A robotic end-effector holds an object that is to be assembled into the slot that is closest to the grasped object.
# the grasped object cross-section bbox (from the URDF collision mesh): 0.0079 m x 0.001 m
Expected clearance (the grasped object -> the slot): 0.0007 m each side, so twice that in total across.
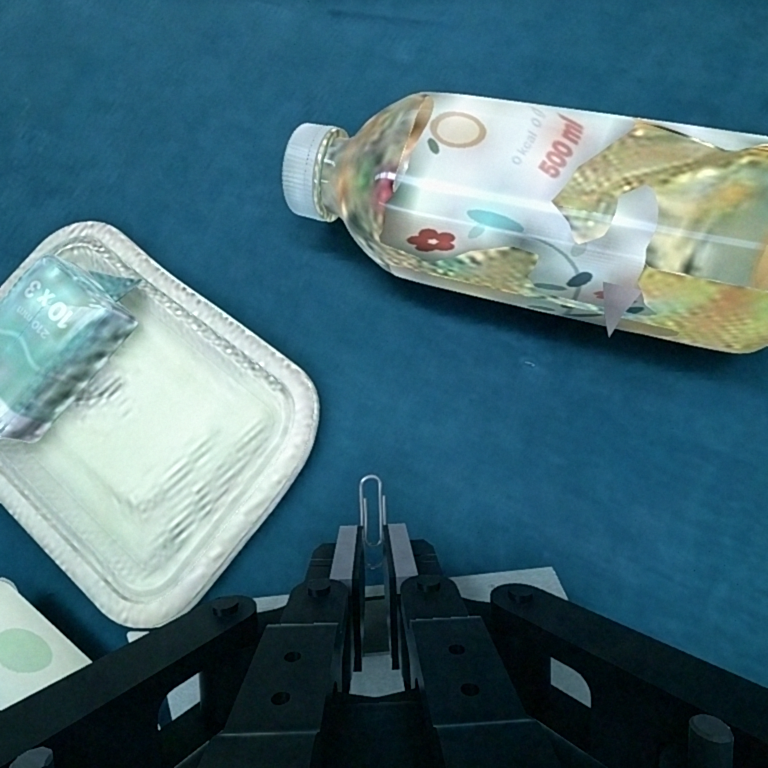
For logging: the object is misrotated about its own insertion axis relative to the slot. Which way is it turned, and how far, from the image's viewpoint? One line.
counterclockwise 25 degrees
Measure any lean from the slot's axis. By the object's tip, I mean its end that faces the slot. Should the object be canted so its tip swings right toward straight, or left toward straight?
Right
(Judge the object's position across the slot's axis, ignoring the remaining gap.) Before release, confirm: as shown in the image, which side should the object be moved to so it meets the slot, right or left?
Left
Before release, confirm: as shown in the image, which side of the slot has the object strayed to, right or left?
Right
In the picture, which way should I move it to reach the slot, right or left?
left
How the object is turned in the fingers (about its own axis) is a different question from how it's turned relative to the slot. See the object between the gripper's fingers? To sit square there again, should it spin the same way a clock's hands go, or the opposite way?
It should spin the same way as a clock's hands, by 17°.
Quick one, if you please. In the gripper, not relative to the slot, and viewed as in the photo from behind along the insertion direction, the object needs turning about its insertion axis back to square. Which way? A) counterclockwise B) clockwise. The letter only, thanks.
B
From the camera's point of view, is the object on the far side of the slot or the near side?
The near side
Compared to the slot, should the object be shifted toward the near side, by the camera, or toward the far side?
Toward the far side, 5 mm.
